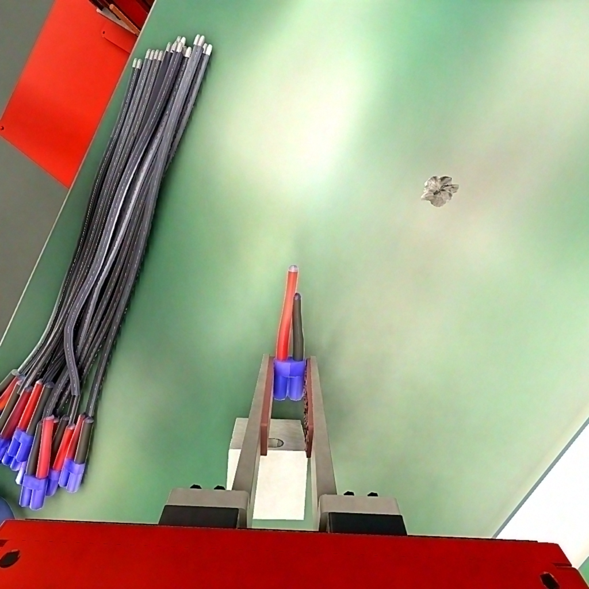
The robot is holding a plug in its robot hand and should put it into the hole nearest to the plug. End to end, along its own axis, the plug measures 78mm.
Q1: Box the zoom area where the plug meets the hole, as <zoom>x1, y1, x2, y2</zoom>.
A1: <zoom>210, 290, 400, 480</zoom>
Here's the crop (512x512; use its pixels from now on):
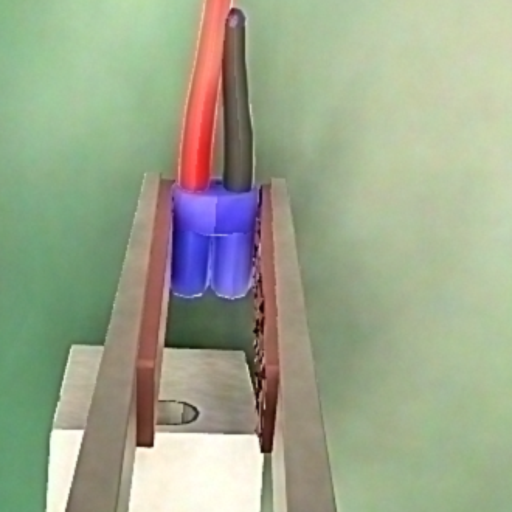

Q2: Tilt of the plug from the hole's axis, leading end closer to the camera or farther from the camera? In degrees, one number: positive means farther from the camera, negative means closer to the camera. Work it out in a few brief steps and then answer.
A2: If it were straight, the plug would be seen about 73° from end-on
It's seen about 57° from end-on
Its back end leans 73 - 57 = 16° closer to the camera, so its leading end points farther from the camera
So: 16

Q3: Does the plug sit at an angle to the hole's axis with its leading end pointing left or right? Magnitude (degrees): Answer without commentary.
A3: 0°

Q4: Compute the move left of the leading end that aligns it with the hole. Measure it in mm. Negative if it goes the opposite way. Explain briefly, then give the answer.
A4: Leading end at [209, 287], hole at [147, 411]
Gap along the axis ≈ 24.0 mm
Pushed straight in, it lands at [202, 397]
Its miss has a component of 53.4 px right
Scale that way ≈ 4.73 px/mm
Offset = 53.4 / 4.73 = 11.3 mm
So: 11.3

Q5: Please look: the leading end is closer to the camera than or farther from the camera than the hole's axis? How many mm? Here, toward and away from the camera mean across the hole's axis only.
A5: 8.1 mm farther

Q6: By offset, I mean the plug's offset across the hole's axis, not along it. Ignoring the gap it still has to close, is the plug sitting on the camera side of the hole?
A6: No

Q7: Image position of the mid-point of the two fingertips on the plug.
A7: [214, 216]

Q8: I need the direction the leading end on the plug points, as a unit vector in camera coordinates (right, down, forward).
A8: [-0.06, 0.95, 0.29]
